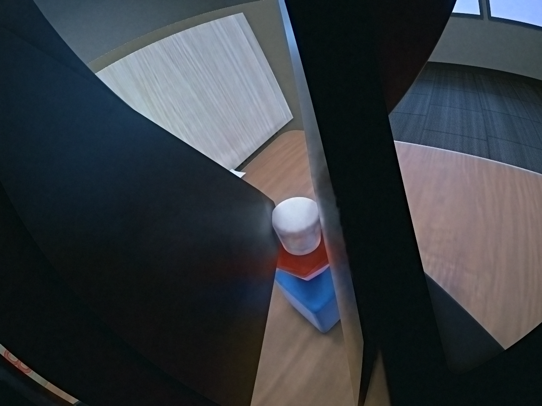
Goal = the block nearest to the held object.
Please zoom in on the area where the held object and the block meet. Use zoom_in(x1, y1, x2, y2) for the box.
zoom_in(210, 170, 430, 390)
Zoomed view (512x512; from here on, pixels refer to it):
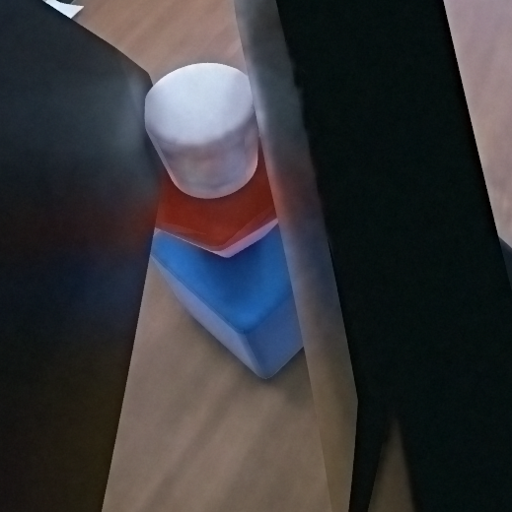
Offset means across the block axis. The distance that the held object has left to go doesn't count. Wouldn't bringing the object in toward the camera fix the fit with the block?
Yes
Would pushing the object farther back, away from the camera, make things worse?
Yes
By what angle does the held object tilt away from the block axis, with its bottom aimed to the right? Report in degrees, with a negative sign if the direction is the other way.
-4
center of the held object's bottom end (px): [227, 222]
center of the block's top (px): [249, 229]
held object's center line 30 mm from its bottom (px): [200, 109]
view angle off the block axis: 33°
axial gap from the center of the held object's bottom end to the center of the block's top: 1.2 mm
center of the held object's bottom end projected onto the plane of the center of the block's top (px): [228, 225]
